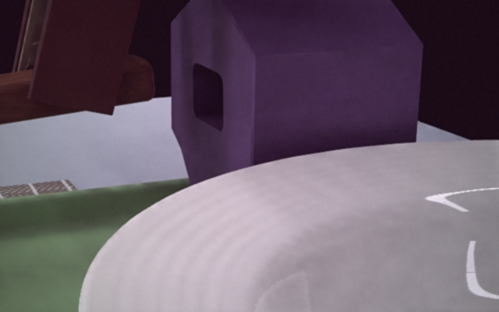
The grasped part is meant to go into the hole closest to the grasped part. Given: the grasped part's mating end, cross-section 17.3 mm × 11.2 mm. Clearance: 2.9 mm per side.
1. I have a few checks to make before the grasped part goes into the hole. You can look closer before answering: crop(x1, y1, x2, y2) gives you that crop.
crop(0, 0, 310, 310)
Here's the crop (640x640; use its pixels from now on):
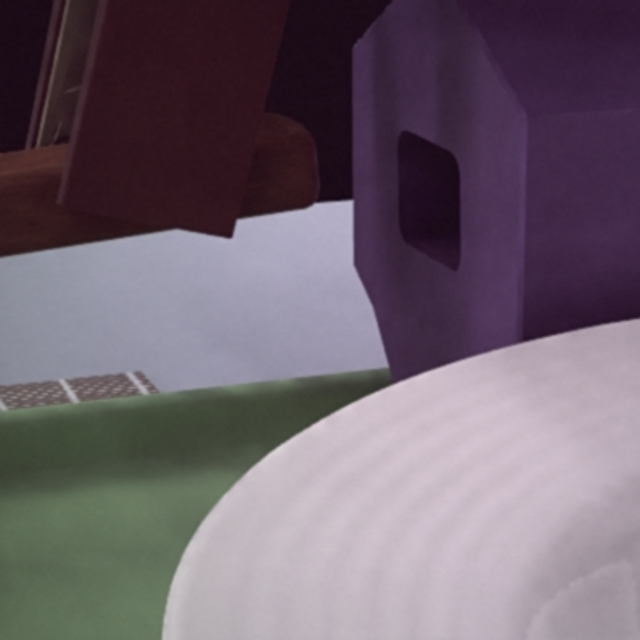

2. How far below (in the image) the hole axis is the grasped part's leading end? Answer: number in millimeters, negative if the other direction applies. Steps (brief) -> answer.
Leading end at x=309, y=156, hole at x=428, y=198
Gap along the axis ≈ 14.9 mm
Pushed straight in, it lands at x=405, y=148
Its miss has a component of 51.7 px up in the image
Scale that way ≈ 6.91 px/mm
Offset = 51.7 / 6.91 = 7.5 mm
Answer: -7.5

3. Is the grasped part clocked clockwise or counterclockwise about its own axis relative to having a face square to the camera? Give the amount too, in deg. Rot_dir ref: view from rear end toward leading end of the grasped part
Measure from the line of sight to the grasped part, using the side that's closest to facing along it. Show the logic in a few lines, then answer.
Across its leading end, its midline runs from x=306, y=120 to x=312, y=191
Square to the camera, that would run from x=303, y=120 to x=315, y=192
So it's rolled about 15° clockwise
Answer: 15 degrees clockwise

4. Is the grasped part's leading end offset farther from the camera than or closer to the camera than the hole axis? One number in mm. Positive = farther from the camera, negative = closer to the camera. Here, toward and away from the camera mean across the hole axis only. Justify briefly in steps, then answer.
Leading end at x=309, y=156, hole at x=428, y=198
Gap along the axis ≈ 14.9 mm
Pushed straight in, it lands at x=405, y=148
Its miss has a component of 18.7 px farther from the camera
Scale that way ≈ 2.64 px/mm
Offset = 18.7 / 2.64 = 7.1 mm
Answer: 7.1

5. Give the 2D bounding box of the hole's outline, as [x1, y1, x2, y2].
[397, 125, 461, 275]

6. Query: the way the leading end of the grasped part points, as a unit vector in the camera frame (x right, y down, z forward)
[0.91, -0.18, 0.37]

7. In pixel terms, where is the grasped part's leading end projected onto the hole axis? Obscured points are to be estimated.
x=331, y=207

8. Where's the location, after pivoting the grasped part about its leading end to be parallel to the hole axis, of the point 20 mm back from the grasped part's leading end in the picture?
x=174, y=166
